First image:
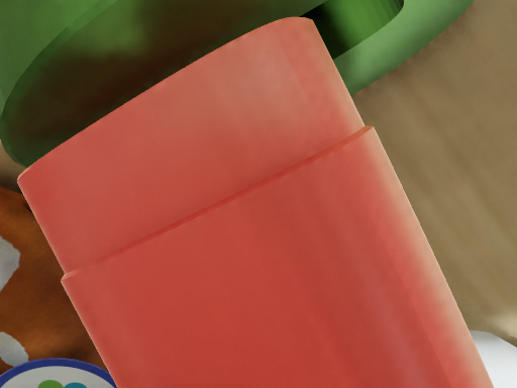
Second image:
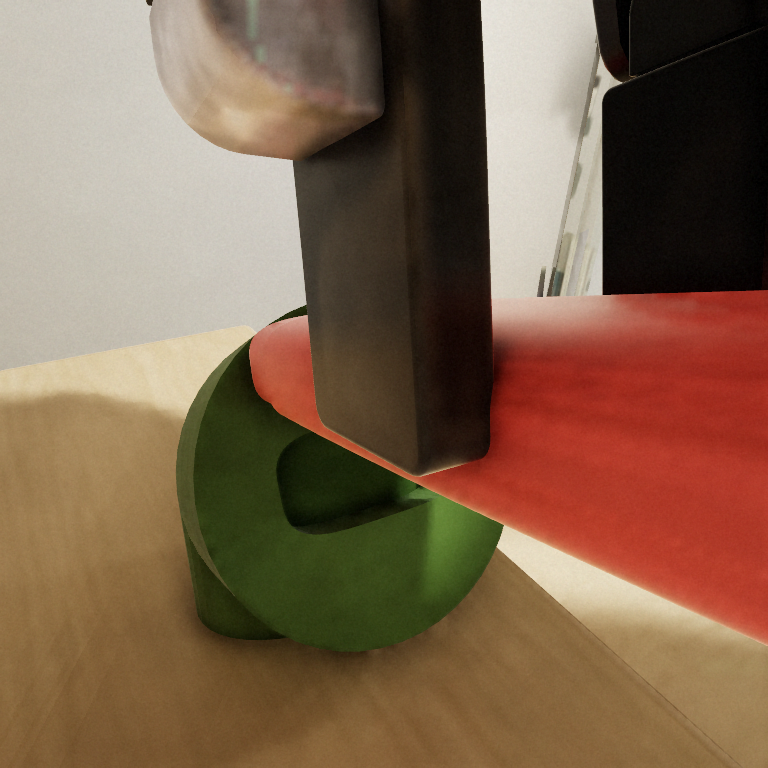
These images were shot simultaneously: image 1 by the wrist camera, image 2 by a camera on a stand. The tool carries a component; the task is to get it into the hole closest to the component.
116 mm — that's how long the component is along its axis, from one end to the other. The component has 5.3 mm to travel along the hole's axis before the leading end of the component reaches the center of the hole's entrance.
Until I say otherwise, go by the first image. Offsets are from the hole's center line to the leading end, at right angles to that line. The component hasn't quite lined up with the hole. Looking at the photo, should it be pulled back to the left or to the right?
It should be pulled back to the right.
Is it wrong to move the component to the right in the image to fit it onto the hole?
No
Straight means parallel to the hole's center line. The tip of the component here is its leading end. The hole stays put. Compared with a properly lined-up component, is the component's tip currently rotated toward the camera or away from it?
The tip is rotated 12° toward the camera.
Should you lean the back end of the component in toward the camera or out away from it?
toward
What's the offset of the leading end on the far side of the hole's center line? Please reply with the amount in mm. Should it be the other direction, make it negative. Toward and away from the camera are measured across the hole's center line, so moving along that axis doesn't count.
-21
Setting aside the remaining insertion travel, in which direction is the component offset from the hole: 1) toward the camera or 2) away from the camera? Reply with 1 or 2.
1
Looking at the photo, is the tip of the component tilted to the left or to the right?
To the left.
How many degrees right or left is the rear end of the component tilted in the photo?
3° right.
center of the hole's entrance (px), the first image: [264, 74]
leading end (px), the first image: [155, 101]
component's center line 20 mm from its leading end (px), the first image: [232, 253]
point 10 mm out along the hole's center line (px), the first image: [290, 132]
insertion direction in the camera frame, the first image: [-0.39, -0.91, 0.16]
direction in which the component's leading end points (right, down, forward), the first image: [-0.45, -0.89, -0.06]
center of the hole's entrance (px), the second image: [376, 466]
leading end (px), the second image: [345, 353]
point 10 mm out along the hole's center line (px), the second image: [398, 467]
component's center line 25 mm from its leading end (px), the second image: [402, 362]
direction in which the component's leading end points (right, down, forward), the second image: [-0.46, -0.12, 0.88]
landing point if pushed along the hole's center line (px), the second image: [335, 357]
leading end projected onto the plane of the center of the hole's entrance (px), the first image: [139, 62]
